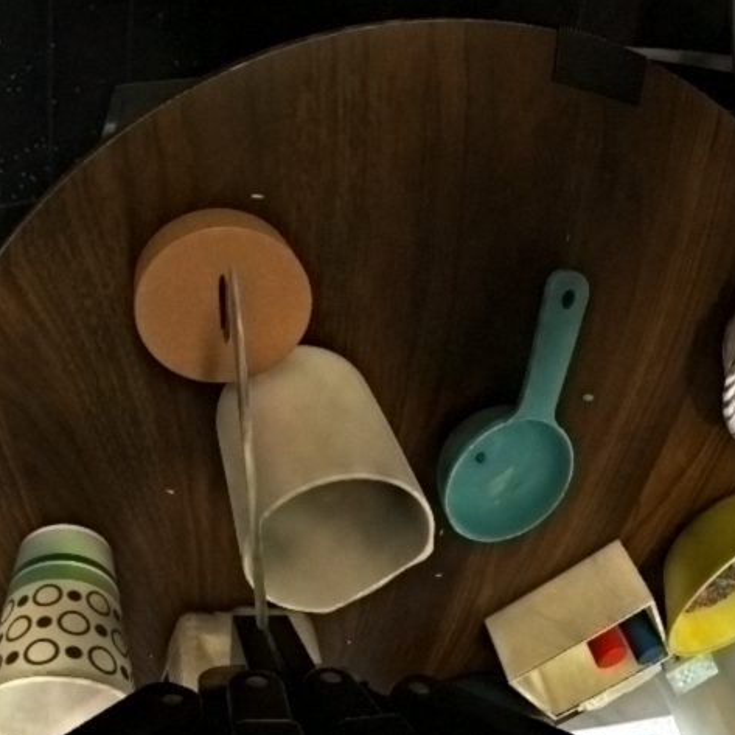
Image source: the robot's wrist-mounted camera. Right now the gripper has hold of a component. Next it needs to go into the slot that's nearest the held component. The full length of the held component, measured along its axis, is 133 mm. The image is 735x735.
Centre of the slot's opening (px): [224, 309]
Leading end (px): [232, 294]
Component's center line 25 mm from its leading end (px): [238, 352]
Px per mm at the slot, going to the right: 2.5
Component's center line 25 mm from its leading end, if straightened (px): [243, 326]
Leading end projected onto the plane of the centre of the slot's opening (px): [219, 259]

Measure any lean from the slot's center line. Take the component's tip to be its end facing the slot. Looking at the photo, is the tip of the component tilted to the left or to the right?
To the right.

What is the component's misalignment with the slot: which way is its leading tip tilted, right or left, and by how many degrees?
Right, 9 degrees

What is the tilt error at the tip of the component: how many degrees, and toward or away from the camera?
23° toward the camera

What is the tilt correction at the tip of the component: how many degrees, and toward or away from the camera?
23° away from the camera

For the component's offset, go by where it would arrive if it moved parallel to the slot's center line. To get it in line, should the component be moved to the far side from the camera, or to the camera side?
To the far side from the camera, 22.1 mm.
